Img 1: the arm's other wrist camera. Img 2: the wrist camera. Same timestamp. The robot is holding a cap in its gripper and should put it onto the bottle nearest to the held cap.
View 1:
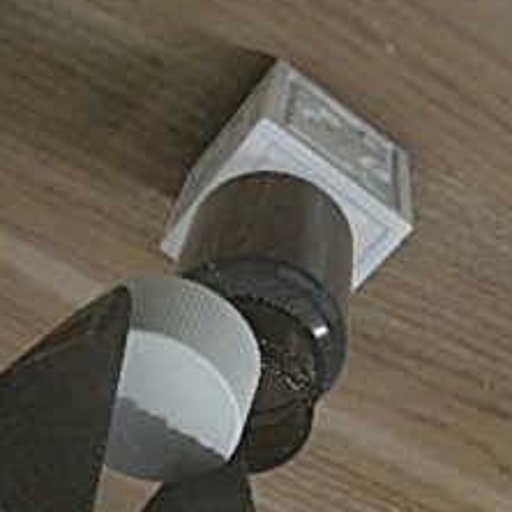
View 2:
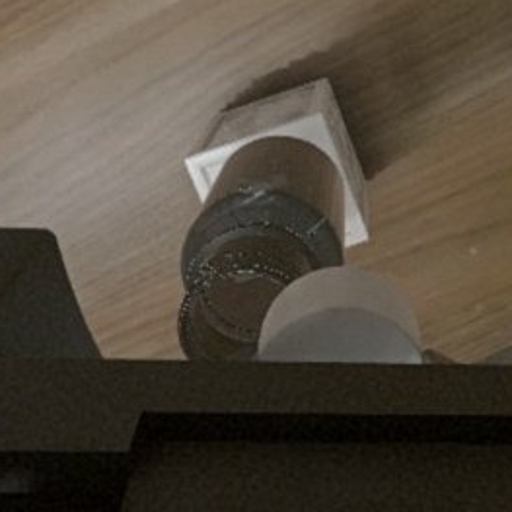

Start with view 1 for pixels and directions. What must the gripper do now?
Tilt the cap's tail end 4 degrees right and 3 degrees closer to the camera, pivoting on its leading end. Shift the cap 16.5 mm right and 15.6 mm farther from the camera. Then push it straight on.

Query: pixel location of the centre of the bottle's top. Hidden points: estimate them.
x=233, y=419

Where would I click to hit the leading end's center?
x=168, y=353

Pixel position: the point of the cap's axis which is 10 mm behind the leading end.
x=154, y=383

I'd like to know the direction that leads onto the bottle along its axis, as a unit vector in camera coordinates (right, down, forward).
[0.23, -0.51, 0.83]

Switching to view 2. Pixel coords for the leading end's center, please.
x=340, y=341

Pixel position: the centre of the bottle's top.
x=246, y=330

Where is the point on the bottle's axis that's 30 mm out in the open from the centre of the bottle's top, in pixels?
x=221, y=425

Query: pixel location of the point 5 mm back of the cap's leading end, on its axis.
x=340, y=353

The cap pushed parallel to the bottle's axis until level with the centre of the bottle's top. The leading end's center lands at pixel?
x=340, y=330

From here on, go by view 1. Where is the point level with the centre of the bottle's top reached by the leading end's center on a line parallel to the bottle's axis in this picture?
x=172, y=341

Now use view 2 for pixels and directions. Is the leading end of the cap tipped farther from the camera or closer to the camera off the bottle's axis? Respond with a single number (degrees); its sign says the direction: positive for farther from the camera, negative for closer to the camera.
5
